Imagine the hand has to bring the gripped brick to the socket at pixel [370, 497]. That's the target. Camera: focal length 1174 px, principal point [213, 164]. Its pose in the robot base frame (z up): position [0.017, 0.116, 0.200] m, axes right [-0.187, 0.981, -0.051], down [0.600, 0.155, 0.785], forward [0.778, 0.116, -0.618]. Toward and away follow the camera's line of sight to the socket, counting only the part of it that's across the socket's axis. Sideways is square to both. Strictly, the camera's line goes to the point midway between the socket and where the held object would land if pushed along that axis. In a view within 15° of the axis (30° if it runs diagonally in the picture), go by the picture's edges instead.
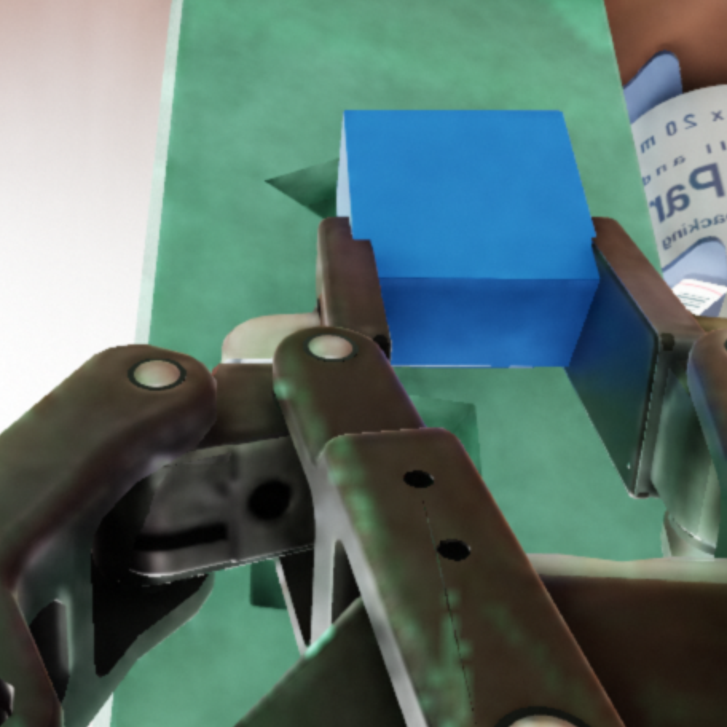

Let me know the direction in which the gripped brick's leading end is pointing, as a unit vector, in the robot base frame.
[0.97, 0.21, 0.12]
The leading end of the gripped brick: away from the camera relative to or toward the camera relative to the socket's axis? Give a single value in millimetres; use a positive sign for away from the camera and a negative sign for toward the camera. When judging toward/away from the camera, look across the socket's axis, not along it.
22.7
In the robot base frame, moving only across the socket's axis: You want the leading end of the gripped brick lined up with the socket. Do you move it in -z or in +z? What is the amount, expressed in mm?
+z, 23.4 mm
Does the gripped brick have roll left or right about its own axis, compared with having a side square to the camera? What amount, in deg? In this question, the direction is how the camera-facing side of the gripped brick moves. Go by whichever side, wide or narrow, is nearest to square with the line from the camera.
right, 15°
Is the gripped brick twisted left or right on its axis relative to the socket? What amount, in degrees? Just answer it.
right, 1°
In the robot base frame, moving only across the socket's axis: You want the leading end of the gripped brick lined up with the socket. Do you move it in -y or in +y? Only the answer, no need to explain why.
-y
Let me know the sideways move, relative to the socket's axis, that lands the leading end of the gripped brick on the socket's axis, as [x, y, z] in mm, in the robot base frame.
[0.0, -5.6, 23.4]
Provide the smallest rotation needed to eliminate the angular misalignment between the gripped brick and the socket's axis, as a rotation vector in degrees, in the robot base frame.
[0, 7, -12]
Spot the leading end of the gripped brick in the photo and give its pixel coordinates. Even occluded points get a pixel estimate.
[445, 296]
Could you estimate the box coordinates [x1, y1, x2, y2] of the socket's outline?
[249, 373, 496, 634]
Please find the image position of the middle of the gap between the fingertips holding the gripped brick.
[457, 272]
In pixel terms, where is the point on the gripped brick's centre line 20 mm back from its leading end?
[462, 206]
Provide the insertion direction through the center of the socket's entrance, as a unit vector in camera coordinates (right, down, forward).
[-0.19, 0.60, 0.78]
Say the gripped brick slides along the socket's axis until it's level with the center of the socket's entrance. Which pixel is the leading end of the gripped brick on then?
[398, 366]
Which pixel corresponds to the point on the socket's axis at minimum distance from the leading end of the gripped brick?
[418, 435]
